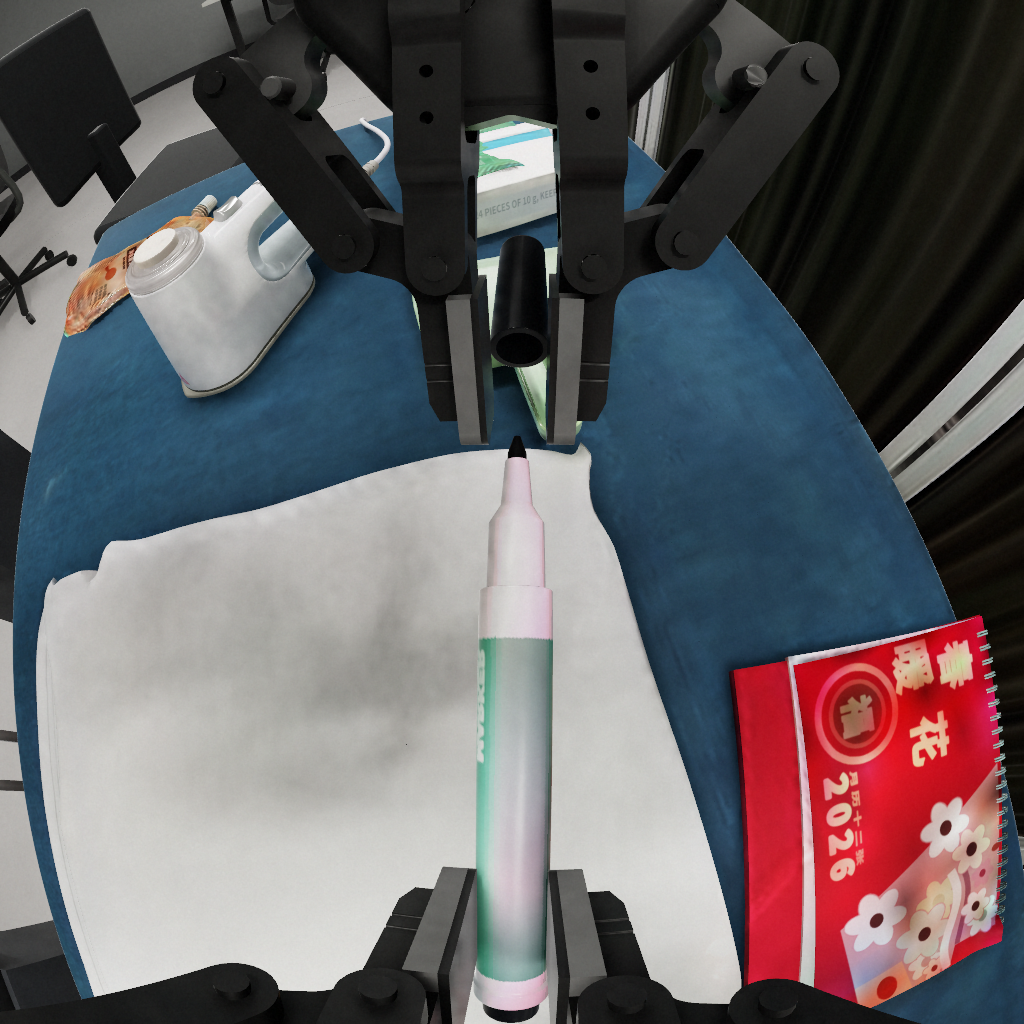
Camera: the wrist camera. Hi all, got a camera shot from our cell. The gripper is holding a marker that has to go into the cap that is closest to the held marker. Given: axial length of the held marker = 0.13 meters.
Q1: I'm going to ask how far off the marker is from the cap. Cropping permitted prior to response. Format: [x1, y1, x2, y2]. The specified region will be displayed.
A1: [380, 240, 730, 590]
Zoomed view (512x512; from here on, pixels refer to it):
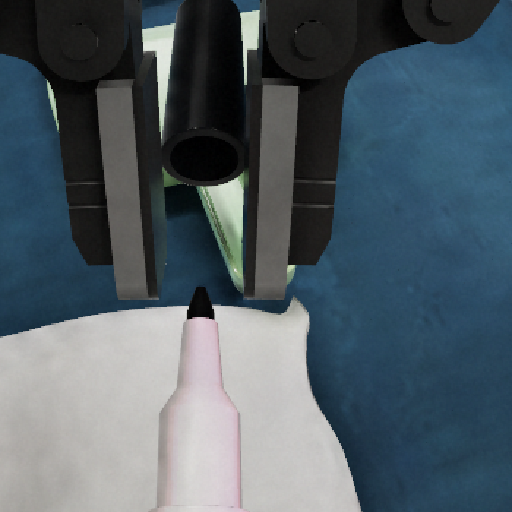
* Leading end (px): [200, 288]
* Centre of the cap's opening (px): [204, 159]
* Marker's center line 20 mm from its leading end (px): [199, 415]
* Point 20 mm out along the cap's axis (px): [201, 248]
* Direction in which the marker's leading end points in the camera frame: [0.01, -0.95, 0.30]
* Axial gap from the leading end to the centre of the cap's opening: 31.1 mm
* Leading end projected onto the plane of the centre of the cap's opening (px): [205, 139]
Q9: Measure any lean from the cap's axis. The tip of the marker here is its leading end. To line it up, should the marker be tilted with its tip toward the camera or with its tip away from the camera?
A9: Tilt it 7° with its tip away from the camera.
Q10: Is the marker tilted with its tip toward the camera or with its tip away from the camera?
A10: It's tilted 7° with its tip toward the camera.
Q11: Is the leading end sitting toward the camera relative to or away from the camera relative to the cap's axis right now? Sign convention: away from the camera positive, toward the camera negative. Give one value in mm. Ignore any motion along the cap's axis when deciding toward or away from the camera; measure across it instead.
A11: -5.2
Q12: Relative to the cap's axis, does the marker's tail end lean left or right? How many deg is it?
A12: 1° right
